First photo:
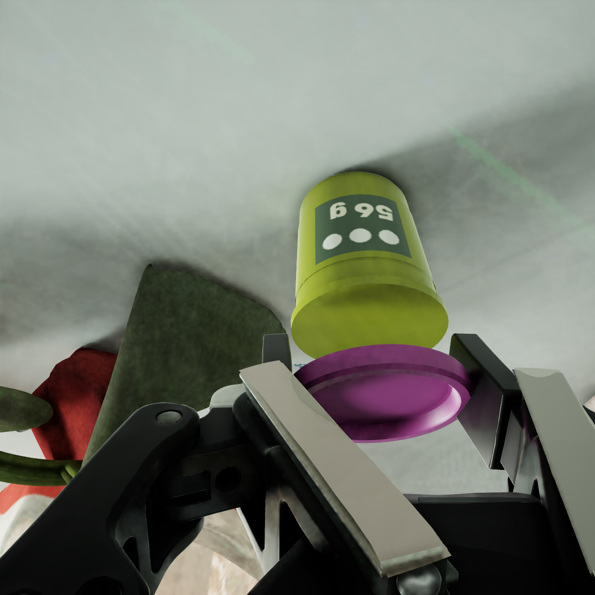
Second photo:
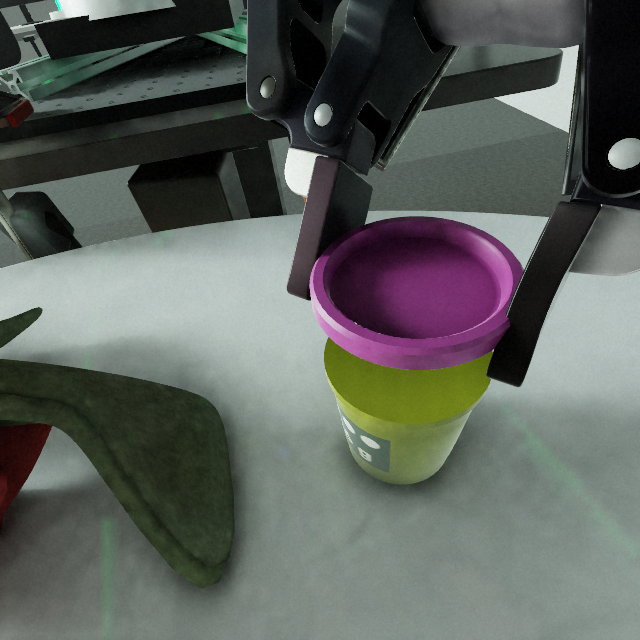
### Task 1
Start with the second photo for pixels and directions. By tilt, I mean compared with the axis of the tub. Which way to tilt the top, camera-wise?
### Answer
Away from the camera.

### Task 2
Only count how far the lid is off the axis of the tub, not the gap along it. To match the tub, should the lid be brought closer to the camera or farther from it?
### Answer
Closer

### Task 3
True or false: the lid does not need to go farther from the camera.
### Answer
True

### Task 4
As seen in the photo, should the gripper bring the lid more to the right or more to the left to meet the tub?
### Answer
It should bring it more to the left.

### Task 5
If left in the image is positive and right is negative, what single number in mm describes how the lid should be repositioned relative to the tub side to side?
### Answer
+1 mm
